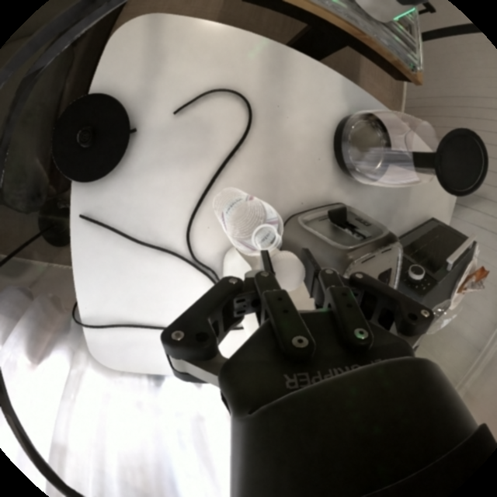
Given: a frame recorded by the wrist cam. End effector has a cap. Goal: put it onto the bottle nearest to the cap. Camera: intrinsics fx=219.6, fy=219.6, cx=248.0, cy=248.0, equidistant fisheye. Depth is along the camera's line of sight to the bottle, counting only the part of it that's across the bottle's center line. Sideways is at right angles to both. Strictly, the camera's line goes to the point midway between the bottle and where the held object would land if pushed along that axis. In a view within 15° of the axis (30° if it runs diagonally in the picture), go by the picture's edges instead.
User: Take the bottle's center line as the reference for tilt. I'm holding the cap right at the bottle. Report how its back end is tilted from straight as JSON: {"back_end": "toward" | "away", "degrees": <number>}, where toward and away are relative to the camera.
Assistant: {"back_end": "toward", "degrees": 17}
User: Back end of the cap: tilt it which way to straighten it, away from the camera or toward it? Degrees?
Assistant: Away from the camera, 17°
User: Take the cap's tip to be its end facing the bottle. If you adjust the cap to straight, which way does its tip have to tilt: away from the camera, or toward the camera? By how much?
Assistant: Toward the camera, 17 degrees
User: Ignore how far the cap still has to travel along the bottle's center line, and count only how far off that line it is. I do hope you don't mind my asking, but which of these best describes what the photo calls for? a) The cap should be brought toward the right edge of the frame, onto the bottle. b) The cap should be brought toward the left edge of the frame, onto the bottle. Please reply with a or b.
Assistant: a
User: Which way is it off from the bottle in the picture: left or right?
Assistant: Left
